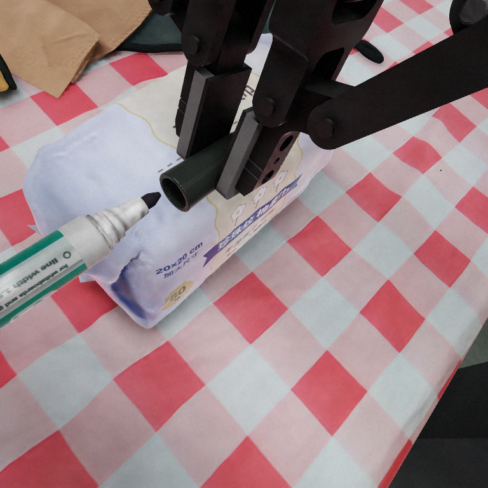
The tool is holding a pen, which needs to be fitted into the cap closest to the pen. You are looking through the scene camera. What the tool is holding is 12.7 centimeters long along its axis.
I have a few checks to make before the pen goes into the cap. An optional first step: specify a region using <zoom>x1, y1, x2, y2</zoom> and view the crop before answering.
<zoom>90, 130, 210, 250</zoom>
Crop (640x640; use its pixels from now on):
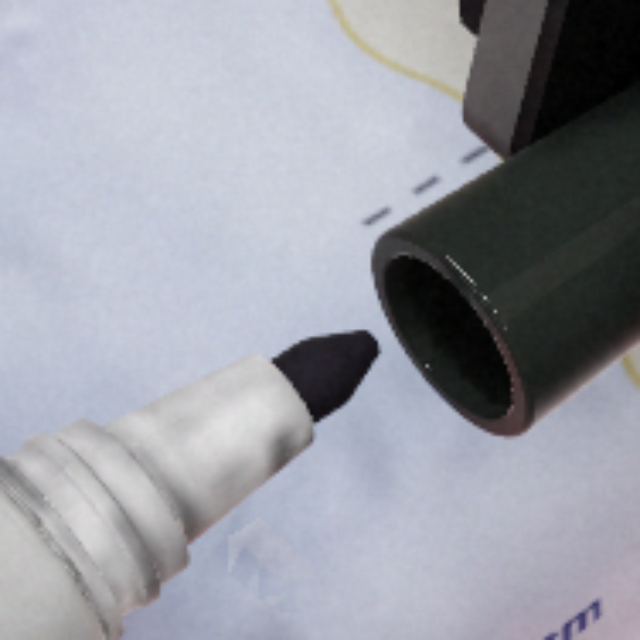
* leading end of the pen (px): (373, 340)
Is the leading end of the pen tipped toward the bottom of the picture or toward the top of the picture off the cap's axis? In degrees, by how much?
down, 1 degree
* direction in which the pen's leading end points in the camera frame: [0.69, -0.57, 0.44]
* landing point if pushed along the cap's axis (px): (417, 310)
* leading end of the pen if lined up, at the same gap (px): (403, 370)
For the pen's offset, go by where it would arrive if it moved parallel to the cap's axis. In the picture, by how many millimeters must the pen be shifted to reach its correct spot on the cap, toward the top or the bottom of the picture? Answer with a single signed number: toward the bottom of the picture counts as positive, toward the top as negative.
+2.7 mm
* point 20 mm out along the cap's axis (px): (209, 504)
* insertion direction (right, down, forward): [0.68, -0.58, 0.44]
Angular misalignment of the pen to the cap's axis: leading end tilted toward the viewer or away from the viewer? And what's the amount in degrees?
0 degrees
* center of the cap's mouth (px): (448, 339)
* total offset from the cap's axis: 3.1 mm
